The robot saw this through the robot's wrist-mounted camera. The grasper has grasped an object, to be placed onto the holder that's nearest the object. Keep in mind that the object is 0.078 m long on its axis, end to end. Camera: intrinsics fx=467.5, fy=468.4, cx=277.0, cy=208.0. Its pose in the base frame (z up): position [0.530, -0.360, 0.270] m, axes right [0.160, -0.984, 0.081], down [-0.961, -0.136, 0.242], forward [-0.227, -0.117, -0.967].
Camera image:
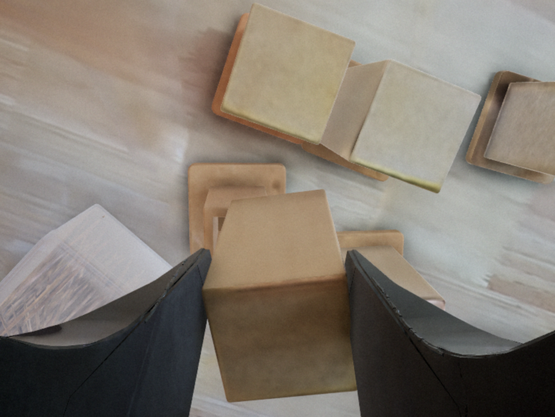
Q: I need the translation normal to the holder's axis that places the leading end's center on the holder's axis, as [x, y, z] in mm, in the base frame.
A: [-6.1, 20.5, 0.0]

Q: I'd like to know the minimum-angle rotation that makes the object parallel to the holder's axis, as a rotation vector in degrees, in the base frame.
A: [4, 7, 0]

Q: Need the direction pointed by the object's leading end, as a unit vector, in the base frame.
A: [0.12, -0.08, -0.99]

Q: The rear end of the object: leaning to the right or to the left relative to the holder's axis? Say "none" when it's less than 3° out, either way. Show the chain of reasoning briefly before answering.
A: Leading end at [283, 238]
50 mm back along its center line: [283, 295]
If it were straight, that would be at [297, 280]
The difference has a component of 15.3 px to the left
At about 2.82 px/mm, that's 15.3 / 2.82 = 5.4 mm
Its rear end leans asin(5.4 / 50) = 6° that way, so its leading end points to the right
=> Left

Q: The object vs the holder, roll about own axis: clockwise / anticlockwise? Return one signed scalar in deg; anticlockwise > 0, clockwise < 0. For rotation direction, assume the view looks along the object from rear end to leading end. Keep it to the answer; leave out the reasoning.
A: 9

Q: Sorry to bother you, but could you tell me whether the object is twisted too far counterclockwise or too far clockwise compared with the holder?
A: Counterclockwise

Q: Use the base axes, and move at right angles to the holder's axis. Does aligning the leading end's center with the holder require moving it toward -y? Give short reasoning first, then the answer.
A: Move to the right ≈ -21.4 mm, along [0.29, -0.96, 0.00]
Move away from the viewer ≈ -0.1 mm, along [-0.96, -0.29, 0.00]
y: -21.4 × -0.96 + -0.1 × -0.29 = 20.6 mm
=> No

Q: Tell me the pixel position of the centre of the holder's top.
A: [237, 239]

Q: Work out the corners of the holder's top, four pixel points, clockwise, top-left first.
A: [202, 207], [271, 207], [270, 269], [204, 271]

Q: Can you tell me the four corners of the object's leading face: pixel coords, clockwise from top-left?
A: [230, 200], [325, 187], [334, 273], [245, 284]

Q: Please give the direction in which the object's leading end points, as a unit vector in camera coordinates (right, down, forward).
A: [0.01, -0.35, 0.94]

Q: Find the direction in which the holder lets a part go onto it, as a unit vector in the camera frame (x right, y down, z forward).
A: [-0.08, -0.24, 0.97]

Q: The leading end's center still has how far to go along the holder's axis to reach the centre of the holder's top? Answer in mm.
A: 8.2 mm

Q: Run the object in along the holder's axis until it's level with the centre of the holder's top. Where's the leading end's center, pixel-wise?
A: [282, 232]
